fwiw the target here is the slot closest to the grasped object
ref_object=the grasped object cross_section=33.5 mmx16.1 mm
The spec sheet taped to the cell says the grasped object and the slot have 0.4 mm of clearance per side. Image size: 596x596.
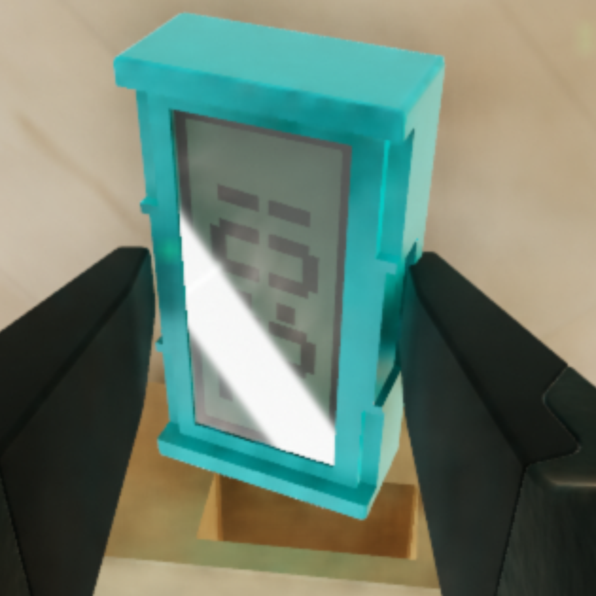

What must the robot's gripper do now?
Tilt the grasped object's back end 6° further from the camera, pivoting on its leading end. Roll it 16° anticlockwise, as seen from its back end. Move the grasped object 5.0 mm to the right. Then slide it straight in.
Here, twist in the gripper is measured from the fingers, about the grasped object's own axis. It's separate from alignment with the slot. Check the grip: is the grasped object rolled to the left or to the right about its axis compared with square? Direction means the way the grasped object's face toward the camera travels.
left
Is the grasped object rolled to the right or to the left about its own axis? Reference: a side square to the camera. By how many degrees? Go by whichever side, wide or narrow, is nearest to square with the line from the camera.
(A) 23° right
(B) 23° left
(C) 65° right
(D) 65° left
B
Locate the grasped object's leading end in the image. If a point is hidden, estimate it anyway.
(279, 451)
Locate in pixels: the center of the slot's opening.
(310, 510)
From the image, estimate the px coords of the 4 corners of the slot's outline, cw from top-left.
(216, 467), (417, 485), (416, 559), (195, 538)
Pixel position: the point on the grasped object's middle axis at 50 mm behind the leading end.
(281, 156)
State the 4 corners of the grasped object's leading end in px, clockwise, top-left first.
(206, 389), (400, 447), (365, 522), (158, 454)
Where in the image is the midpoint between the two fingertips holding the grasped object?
(276, 288)
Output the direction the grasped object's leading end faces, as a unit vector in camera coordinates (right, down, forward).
[-0.02, 0.77, 0.64]
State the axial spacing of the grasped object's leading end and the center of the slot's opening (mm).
12.8 mm
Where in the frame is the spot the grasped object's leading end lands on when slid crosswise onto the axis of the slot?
(312, 450)
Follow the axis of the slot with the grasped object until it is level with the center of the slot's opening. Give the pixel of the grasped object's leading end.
(279, 512)
